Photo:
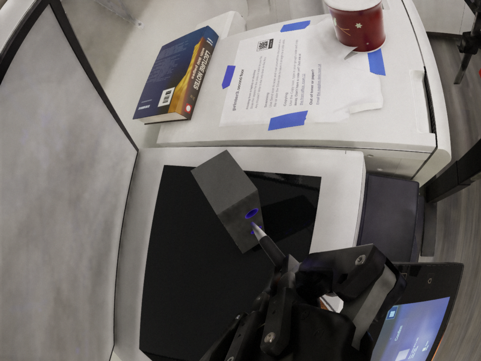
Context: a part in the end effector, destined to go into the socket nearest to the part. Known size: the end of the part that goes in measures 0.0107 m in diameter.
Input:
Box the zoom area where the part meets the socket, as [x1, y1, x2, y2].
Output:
[190, 170, 290, 270]
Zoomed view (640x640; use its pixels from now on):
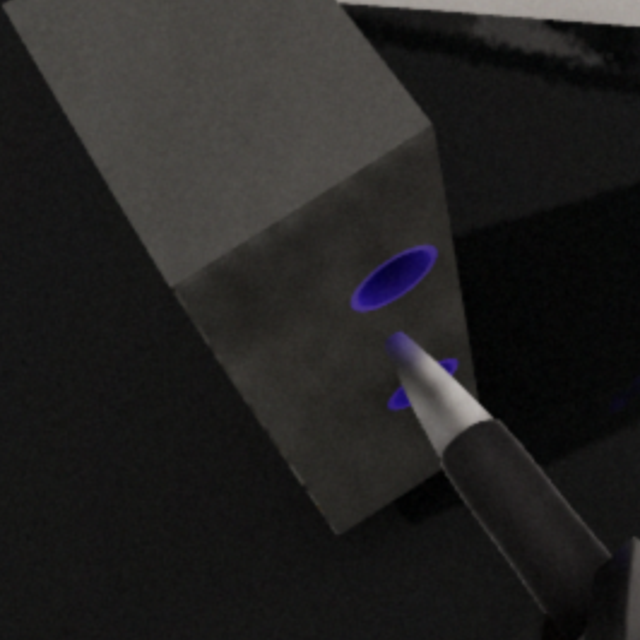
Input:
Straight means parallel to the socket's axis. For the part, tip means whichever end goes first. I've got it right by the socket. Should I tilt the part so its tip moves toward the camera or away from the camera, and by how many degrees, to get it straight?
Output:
Tip toward the camera, 6°
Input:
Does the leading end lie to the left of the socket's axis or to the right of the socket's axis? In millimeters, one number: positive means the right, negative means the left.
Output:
-5.0
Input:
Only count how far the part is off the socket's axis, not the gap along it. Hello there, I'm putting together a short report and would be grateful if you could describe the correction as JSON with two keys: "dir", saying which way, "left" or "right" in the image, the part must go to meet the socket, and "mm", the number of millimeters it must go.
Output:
{"dir": "right", "mm": 5.0}
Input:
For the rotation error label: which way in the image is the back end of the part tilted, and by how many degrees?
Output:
Right, 2°
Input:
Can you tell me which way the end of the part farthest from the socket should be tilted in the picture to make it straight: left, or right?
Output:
Left
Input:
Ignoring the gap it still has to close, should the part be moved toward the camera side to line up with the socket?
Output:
Yes
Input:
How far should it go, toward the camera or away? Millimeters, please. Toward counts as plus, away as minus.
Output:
+2.4 mm
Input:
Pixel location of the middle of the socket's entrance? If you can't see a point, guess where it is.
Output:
[394, 278]
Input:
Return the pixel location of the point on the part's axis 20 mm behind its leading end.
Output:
[473, 446]
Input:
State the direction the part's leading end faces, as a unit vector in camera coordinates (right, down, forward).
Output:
[-0.51, -0.63, 0.58]
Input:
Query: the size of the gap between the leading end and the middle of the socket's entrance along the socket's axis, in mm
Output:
6.6
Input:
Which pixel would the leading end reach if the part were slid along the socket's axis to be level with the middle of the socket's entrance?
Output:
[368, 304]
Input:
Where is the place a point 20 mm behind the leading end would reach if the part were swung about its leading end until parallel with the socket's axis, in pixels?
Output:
[472, 452]
